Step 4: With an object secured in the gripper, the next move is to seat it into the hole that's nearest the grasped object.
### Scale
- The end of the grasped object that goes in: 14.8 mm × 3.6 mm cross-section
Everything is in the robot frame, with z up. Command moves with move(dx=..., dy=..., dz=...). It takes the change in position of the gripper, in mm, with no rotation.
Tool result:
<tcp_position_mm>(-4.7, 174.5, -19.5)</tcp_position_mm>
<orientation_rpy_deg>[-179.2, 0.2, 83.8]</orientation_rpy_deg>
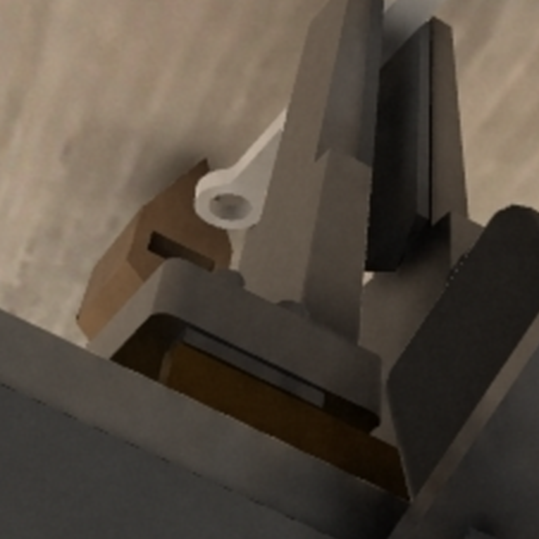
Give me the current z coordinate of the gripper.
-19.5 mm
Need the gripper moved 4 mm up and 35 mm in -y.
move(dx=0.0, dy=-35.0, dz=4.0)
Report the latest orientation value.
[-179.2, 0.2, 83.8]
